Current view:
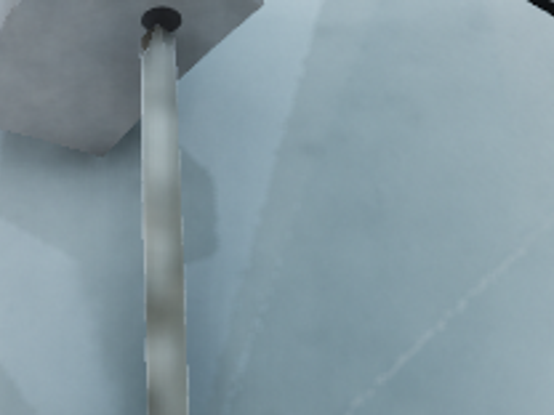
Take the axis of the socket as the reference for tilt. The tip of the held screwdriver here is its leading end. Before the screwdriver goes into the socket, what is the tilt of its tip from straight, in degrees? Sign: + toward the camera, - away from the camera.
+6°
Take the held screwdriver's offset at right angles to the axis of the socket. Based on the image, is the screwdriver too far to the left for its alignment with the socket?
Yes
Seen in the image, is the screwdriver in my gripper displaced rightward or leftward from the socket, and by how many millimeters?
Leftward, 0.7 mm
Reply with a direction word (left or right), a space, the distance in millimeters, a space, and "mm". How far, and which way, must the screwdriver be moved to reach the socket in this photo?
right 0.7 mm
